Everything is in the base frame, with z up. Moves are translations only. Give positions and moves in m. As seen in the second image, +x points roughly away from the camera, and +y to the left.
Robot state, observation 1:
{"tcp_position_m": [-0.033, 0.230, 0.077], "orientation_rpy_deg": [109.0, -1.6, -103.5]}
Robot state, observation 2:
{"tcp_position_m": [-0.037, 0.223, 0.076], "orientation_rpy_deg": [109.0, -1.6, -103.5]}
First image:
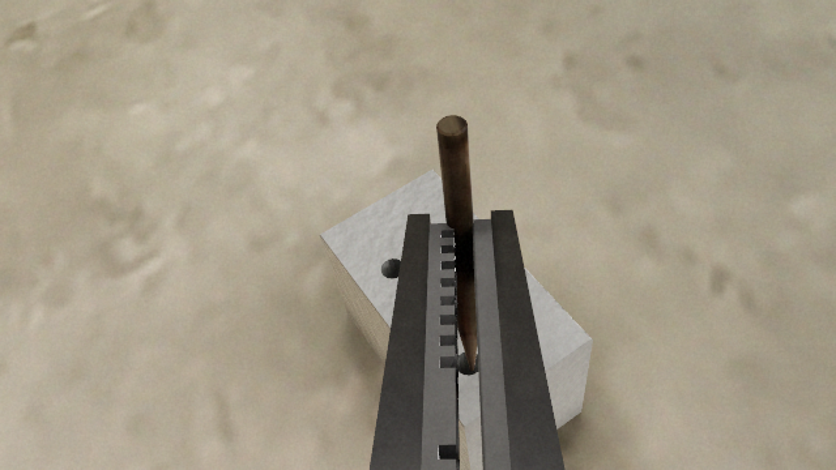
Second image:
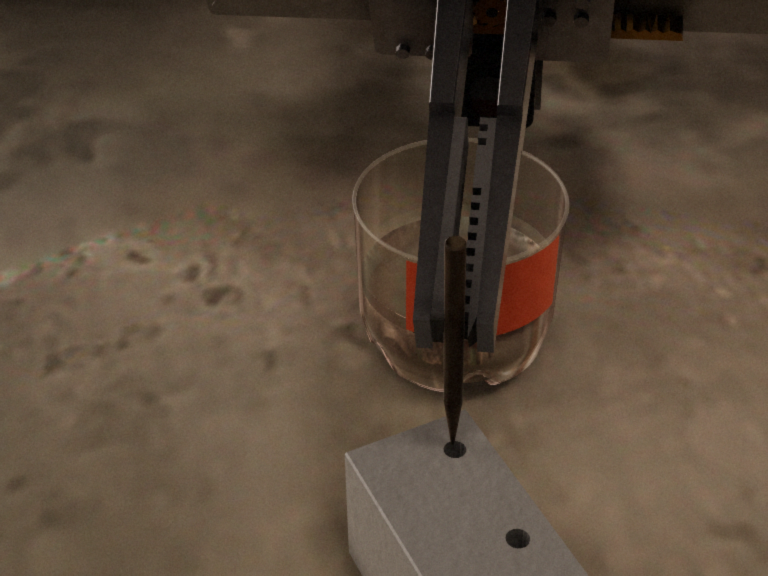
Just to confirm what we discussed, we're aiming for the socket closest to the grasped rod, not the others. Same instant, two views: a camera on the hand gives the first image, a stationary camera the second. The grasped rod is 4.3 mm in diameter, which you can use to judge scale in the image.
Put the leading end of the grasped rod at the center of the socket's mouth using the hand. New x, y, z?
[-0.039, 0.223, 0.076]
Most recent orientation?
[109.0, -1.6, -103.5]
